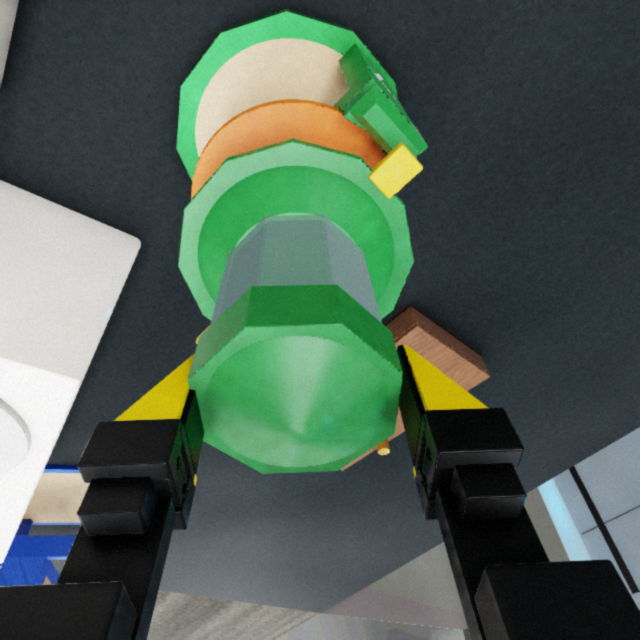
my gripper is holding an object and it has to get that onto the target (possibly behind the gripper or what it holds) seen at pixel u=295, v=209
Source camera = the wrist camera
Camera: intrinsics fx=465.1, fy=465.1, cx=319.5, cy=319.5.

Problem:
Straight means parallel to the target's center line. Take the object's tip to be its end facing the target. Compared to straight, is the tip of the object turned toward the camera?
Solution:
No
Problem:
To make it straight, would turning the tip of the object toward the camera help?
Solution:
Yes
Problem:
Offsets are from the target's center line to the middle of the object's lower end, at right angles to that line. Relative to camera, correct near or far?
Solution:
Near
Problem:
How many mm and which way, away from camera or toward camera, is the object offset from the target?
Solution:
1.3 mm away from the camera.
